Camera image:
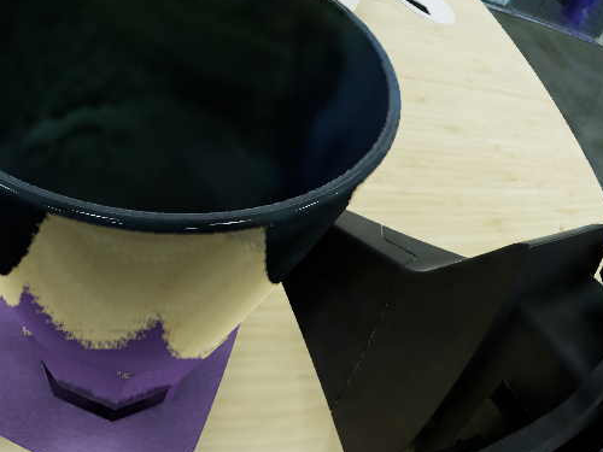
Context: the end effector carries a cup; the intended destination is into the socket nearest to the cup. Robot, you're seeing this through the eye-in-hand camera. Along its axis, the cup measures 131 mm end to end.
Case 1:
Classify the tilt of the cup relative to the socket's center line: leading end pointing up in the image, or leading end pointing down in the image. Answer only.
Down

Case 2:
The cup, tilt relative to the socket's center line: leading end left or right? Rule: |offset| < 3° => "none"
none

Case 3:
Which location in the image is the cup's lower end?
(115, 341)

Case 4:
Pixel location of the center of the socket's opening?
(114, 343)

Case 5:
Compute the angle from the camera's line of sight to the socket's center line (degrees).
15°

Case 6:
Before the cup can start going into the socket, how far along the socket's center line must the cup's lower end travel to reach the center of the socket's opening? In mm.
Hard to tell from nearly end-on: about 0 to 6 mm. A look from the side would settle it.

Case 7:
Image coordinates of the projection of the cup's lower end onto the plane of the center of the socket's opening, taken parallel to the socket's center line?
(115, 343)

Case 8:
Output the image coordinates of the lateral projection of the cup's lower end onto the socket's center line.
(115, 341)
